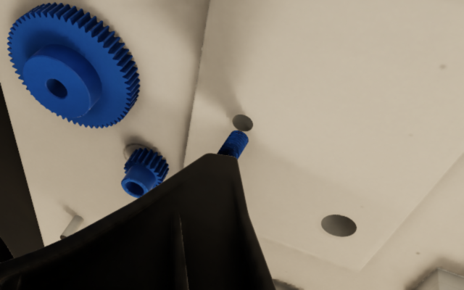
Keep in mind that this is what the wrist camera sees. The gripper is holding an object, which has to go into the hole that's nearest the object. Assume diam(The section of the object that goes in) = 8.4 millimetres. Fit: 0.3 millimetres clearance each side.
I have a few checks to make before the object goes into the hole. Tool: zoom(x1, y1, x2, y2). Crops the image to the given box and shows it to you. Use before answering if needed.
zoom(190, 80, 290, 180)
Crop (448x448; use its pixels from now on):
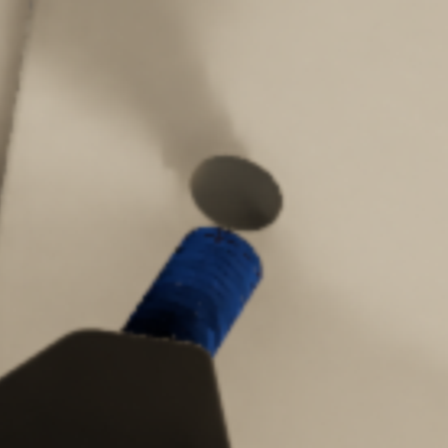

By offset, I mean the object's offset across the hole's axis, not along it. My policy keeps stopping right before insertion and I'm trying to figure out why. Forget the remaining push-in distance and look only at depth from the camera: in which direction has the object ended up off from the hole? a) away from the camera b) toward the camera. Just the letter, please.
a

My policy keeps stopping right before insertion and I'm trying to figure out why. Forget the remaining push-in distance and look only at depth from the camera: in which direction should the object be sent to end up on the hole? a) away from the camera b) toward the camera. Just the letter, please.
b

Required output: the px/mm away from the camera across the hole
7.8

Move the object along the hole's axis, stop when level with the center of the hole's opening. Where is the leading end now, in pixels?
(238, 219)

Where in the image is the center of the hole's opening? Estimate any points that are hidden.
(235, 194)

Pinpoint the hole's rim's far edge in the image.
(221, 226)

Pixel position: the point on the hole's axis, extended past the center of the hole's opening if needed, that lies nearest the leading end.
(217, 235)

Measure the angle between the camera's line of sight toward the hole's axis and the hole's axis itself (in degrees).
42

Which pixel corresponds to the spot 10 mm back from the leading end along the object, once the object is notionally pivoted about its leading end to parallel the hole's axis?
(190, 332)

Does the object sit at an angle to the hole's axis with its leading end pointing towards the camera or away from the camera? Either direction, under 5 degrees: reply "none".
none

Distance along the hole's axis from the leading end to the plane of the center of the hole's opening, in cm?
0.61 cm

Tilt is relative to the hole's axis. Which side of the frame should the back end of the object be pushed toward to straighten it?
Right

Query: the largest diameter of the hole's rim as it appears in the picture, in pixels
95

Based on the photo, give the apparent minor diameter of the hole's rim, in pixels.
70

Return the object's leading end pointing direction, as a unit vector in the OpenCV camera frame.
[0.39, -0.60, 0.70]

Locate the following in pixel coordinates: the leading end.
(221, 260)
